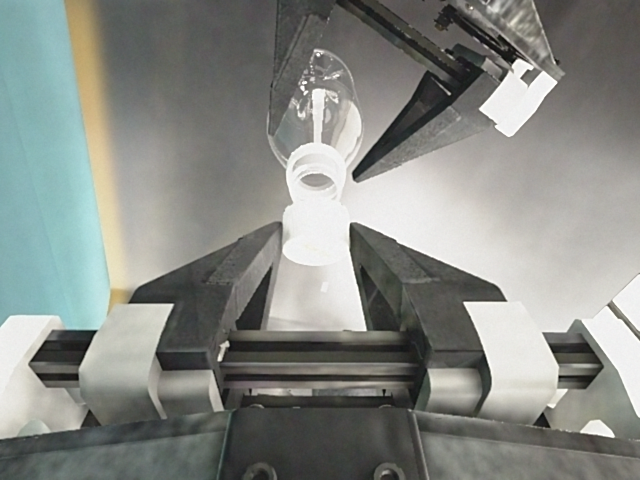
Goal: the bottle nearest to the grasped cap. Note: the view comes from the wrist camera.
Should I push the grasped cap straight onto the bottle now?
Not yet. Swing the grasped cap's rear end 23° toward the viewer, pivoting on its leading end. Move the grasped cap 0.38 cm toward the viewer. Then guide it straight on.
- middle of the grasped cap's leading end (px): (315, 216)
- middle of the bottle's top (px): (315, 192)
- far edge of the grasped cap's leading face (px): (316, 233)
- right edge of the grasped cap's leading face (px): (349, 216)
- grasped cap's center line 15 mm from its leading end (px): (315, 244)
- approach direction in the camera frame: [-0.01, -0.61, 0.79]
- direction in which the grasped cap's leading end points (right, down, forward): [0.00, -0.87, 0.49]
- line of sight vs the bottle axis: 30°
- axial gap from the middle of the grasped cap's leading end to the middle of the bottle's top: 1.52 cm
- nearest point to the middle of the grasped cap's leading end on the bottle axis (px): (315, 209)
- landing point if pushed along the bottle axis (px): (315, 199)
